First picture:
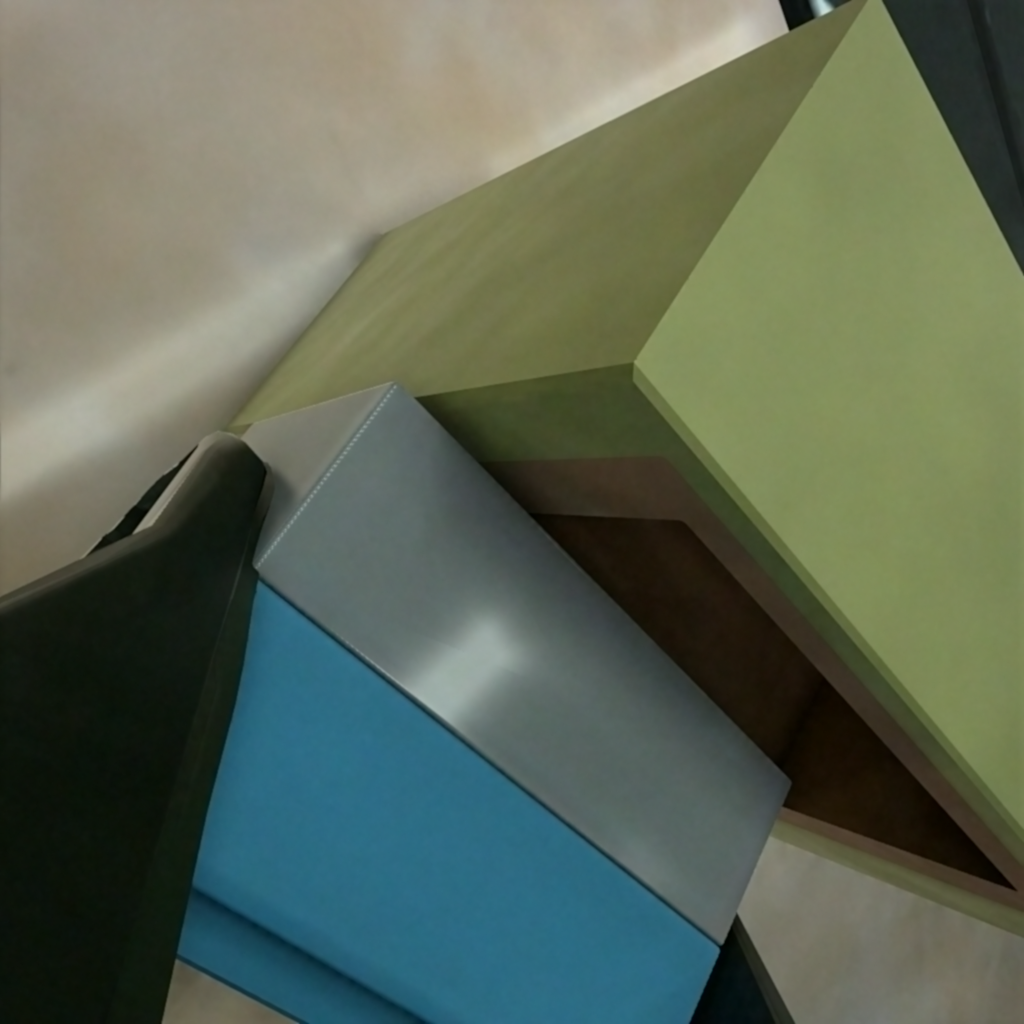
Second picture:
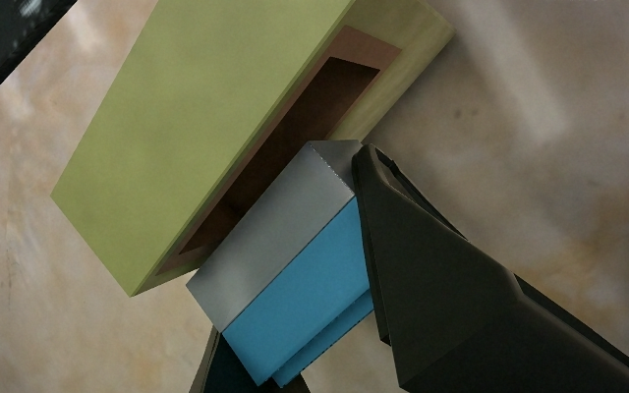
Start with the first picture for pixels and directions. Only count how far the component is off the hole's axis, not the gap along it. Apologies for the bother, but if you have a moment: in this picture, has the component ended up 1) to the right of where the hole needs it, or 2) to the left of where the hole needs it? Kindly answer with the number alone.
2

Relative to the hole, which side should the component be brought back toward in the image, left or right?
Right

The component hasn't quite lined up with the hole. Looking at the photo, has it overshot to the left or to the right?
It has overshot to the left.

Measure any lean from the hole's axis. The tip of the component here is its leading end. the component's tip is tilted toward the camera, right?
no

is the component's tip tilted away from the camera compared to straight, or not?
yes

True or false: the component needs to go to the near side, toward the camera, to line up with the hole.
False

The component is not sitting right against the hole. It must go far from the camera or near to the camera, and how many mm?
Far from the camera, by 3.1 mm.
